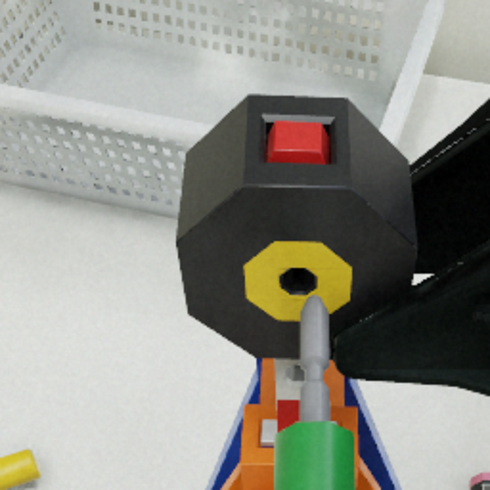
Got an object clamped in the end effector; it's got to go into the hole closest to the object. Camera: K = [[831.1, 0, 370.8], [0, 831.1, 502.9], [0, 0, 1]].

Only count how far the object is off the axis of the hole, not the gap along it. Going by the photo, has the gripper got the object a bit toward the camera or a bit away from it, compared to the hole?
A bit away from the camera, 1.5 mm.
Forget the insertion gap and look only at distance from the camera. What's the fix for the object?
Move it toward the camera.
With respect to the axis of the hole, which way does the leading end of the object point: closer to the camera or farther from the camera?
Closer
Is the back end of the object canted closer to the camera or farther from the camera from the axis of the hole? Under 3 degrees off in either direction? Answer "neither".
Farther
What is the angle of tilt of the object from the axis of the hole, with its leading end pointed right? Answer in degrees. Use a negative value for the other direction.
+0.5
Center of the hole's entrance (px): (298, 282)
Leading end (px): (314, 298)
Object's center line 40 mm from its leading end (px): (315, 471)
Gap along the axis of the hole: 2.9 mm
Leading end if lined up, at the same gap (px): (298, 293)
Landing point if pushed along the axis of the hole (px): (314, 288)
